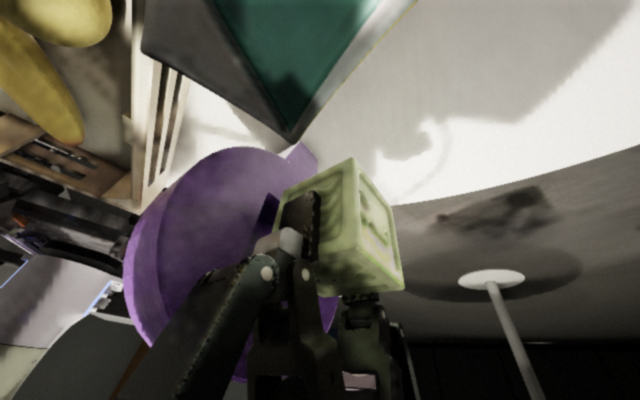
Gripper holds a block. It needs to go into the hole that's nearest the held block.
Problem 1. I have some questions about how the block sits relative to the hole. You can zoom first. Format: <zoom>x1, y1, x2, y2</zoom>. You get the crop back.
<zoom>180, 140, 390, 350</zoom>
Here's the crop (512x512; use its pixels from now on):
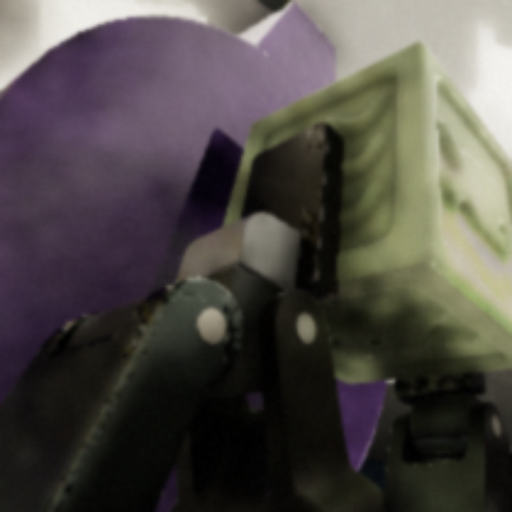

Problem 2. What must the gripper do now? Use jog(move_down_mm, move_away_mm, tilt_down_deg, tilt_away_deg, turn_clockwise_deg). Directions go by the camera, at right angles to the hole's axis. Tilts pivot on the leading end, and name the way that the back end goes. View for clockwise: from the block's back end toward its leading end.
jog(-3.2, 0.1, 1, 0, 2)

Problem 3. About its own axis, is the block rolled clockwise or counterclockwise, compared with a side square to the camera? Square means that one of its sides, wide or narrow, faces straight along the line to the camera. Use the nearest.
clockwise
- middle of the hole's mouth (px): [257, 251]
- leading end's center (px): [298, 252]
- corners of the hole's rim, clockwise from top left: [215, 125], [327, 217], [300, 381], [143, 306]
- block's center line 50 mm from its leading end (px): [469, 203]
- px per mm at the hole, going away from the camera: 2.5
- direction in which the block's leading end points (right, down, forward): [-0.80, 0.32, 0.51]
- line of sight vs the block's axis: 51 deg
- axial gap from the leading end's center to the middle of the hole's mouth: 14.7 mm
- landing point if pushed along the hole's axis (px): [259, 262]
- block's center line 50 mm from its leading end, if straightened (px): [469, 206]
